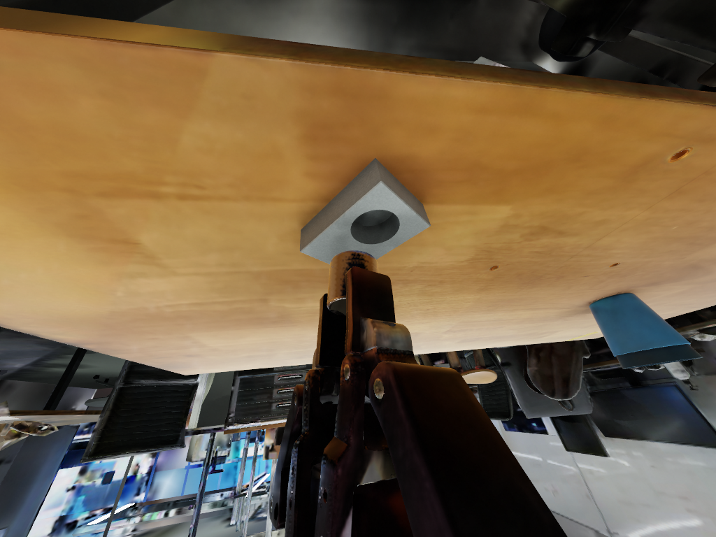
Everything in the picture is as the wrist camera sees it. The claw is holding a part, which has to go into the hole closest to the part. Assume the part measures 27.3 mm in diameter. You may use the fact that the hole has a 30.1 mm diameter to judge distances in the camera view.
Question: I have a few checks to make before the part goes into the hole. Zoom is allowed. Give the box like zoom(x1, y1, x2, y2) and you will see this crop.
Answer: zoom(260, 170, 430, 340)
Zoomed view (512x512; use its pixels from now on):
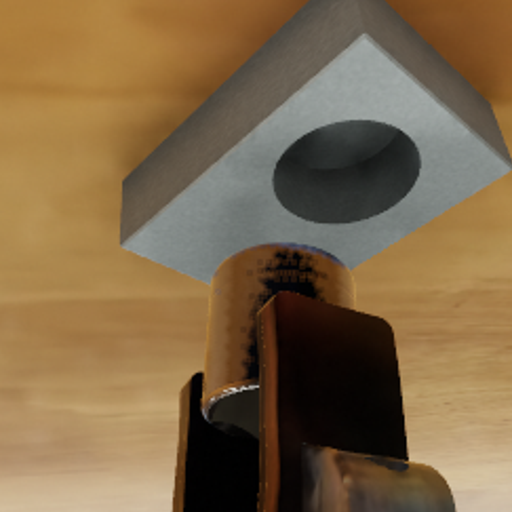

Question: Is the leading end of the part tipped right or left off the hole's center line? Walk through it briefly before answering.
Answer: Leading end at (283, 279)
10 mm back along its center line: (282, 325)
If it were straight, that would be at (288, 324)
The difference has a component of 5.4 px left
At about 5.45 px/mm, that's 5.4 / 5.45 = 1.0 mm
Its rear end leans asin(1.0 / 10) = 6° that way, so its leading end points right
Final answer: Right

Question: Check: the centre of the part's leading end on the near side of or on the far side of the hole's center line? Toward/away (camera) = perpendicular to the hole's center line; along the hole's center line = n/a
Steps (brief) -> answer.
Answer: Leading end at (283, 279), hole at (346, 176)
Gap along the axis ≈ 20.2 mm
Pushed straight in, it lands at (273, 199)
Its miss has a component of 10.4 px to the far side
Scale that way ≈ 3.27 px/mm
Offset = 10.4 / 3.27 = 3.2 mm
Final answer: Far side
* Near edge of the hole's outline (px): (342, 121)
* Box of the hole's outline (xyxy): [272, 119, 420, 224]
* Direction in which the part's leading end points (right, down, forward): [0.00, -0.85, 0.53]
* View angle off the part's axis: 57°
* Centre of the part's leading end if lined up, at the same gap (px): (362, 257)
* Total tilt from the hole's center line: 6°
